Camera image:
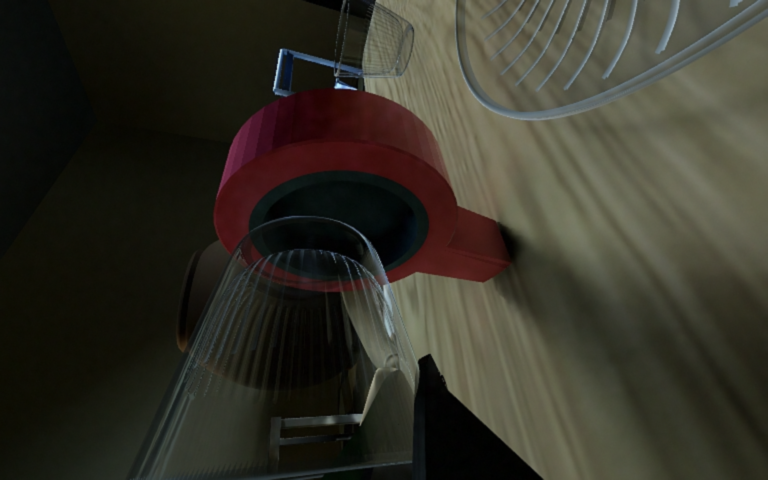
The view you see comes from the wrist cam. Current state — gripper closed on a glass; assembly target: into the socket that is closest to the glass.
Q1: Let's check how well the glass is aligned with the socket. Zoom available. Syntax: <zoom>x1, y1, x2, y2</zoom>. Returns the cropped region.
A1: <zoom>140, 50, 570, 480</zoom>
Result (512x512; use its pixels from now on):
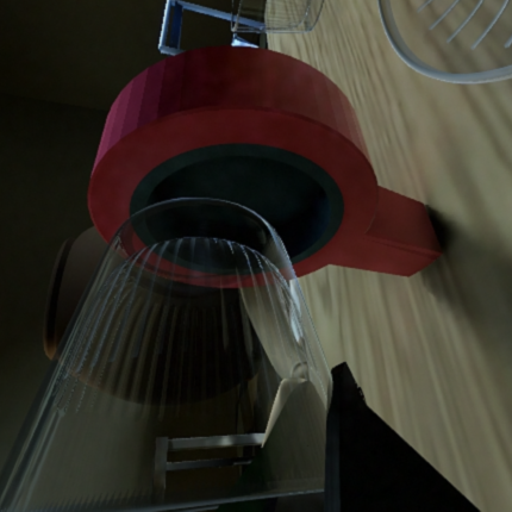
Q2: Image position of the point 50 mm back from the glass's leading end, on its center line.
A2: (196, 390)
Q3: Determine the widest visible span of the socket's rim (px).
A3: 186 px
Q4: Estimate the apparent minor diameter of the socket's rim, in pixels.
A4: 113 px
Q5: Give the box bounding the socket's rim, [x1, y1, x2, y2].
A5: [144, 156, 330, 269]
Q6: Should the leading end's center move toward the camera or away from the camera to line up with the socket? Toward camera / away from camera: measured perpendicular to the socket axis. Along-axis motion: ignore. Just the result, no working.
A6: toward
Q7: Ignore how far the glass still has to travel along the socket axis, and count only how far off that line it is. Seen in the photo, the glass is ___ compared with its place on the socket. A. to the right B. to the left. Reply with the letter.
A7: B
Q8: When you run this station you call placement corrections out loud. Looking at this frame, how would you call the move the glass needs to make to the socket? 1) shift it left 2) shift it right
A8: 2
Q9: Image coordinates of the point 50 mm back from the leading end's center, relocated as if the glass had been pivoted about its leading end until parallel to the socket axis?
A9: (194, 388)
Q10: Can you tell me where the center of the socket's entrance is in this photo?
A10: (240, 222)
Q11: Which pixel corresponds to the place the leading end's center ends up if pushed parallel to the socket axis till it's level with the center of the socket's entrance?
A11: (201, 230)
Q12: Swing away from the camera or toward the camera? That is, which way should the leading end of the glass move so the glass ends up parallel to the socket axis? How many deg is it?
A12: away, 1.4 degrees
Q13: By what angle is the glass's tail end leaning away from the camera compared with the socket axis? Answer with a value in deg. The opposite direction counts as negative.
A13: 1.4
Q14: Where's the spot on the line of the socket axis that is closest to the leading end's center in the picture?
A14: (241, 236)
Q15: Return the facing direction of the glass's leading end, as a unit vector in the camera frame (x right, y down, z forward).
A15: [-0.10, -0.81, 0.57]
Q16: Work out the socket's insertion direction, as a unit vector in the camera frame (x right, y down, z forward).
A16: [-0.10, -0.80, 0.59]
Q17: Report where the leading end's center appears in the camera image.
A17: (200, 244)
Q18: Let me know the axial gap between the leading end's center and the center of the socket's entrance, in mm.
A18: 6.1 mm
